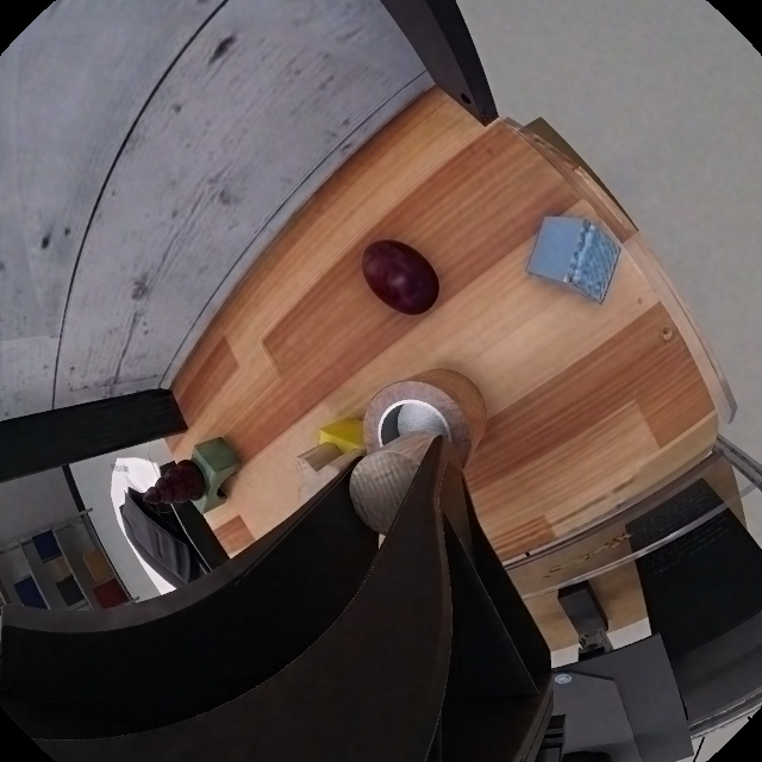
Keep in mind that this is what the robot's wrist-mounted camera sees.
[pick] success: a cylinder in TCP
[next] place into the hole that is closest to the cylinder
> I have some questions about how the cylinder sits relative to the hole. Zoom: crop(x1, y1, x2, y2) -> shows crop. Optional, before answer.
crop(300, 330, 510, 540)
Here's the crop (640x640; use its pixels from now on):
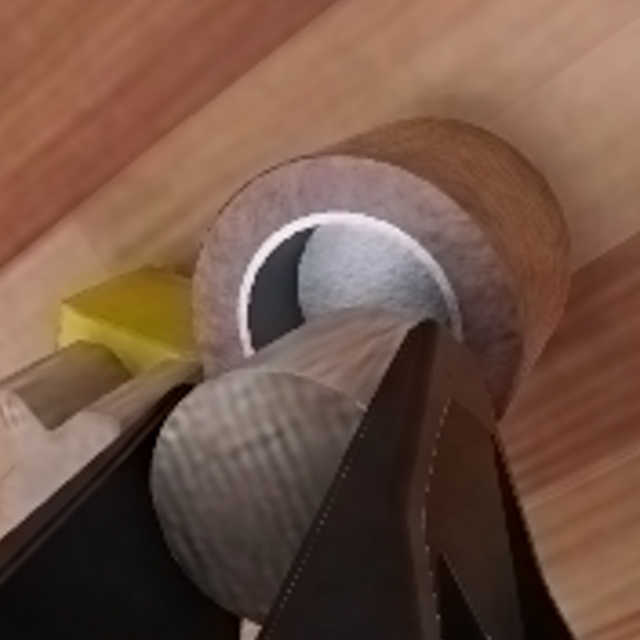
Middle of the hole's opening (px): [346, 329]
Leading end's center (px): [372, 417]
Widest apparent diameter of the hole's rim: 218 px
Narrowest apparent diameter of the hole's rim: 194 px
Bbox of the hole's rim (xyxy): [246, 222, 452, 430]
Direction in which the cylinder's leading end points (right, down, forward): [0.41, -0.07, 0.91]
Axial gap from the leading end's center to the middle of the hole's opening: 14.1 mm
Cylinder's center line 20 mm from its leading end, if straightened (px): [307, 486]
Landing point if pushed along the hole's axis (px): [407, 378]
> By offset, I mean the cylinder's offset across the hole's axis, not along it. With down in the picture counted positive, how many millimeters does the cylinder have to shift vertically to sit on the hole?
-5.7 mm
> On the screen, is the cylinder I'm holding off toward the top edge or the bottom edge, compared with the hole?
bottom
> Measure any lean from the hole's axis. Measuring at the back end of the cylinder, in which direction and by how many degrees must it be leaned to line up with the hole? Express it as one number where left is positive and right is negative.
+2°
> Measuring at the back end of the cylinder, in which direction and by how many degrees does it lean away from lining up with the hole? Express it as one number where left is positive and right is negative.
-2°
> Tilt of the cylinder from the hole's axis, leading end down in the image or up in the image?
Down
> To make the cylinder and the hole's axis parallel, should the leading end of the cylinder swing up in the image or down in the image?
Up
